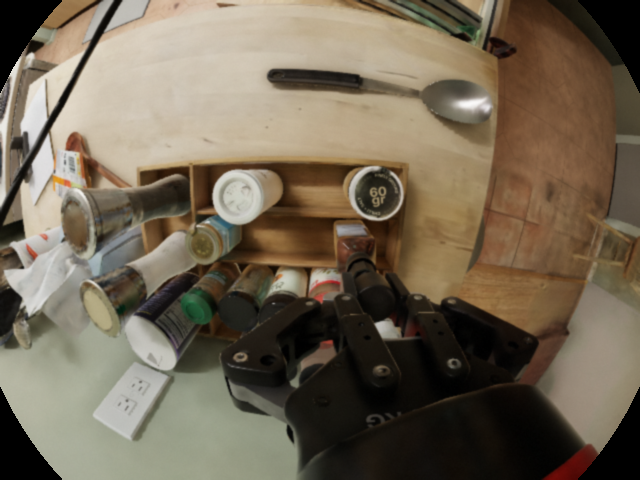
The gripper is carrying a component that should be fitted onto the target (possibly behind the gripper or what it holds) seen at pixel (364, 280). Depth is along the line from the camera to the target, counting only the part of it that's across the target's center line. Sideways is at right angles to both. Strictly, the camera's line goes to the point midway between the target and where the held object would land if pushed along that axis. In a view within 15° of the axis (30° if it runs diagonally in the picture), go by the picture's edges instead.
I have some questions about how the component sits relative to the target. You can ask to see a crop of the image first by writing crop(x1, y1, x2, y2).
crop(330, 220, 430, 320)
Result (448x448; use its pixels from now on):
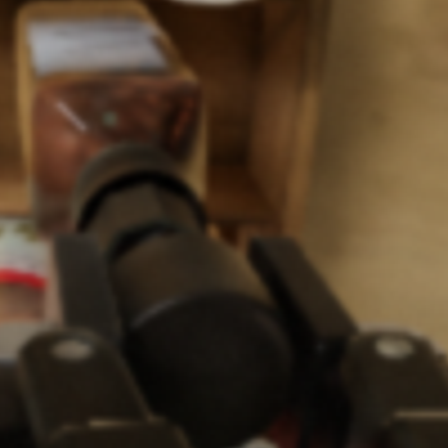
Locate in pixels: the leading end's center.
(177, 312)
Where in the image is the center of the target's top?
(153, 272)
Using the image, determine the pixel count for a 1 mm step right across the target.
5.7
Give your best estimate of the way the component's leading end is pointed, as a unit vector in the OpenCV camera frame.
[0.02, -0.27, 0.96]
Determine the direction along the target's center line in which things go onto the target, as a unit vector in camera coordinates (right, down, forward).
[0.02, -0.28, 0.96]
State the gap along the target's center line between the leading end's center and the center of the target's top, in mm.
30.0
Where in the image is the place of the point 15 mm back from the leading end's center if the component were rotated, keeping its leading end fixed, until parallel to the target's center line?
(195, 363)
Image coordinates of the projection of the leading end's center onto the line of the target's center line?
(182, 358)
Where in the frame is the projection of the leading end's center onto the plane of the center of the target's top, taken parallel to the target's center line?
(148, 231)
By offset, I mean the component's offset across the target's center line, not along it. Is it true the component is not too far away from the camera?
Yes
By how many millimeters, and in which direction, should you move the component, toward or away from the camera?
7.9 mm away from the camera
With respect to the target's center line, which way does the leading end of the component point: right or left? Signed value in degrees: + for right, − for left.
0
